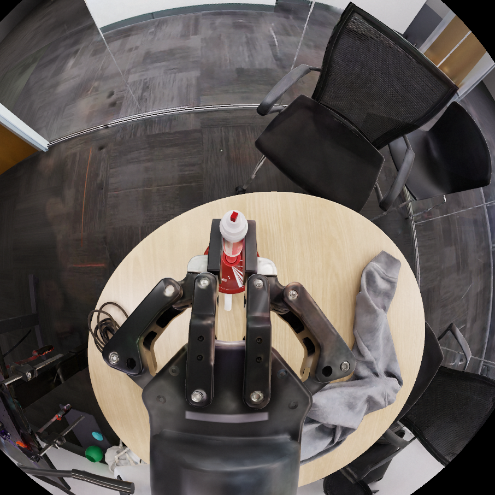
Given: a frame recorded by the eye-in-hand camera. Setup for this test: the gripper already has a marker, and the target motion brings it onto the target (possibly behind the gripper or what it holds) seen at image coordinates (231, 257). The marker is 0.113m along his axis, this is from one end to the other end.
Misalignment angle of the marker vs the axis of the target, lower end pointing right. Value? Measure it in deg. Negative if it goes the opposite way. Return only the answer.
0.6
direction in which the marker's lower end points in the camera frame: [0.00, 0.20, 0.98]
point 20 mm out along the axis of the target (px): (231, 256)
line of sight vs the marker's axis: 8.3°
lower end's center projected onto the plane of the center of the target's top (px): (232, 248)

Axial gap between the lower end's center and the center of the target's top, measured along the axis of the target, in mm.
Hard to tell when looking along the axis: roughly 0 to 17 mm. A side view would settle it.
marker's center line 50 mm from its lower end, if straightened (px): (233, 242)
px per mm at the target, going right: 1.0
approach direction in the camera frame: [-0.01, 0.14, 0.99]

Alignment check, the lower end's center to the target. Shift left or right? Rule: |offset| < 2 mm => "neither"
neither

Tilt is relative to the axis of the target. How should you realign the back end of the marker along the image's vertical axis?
Tilt it down

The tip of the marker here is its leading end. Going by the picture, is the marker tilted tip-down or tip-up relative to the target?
tip-down
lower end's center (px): (232, 247)

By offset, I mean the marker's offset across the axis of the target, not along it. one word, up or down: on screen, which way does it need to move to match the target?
down

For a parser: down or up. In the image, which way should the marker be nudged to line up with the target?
down
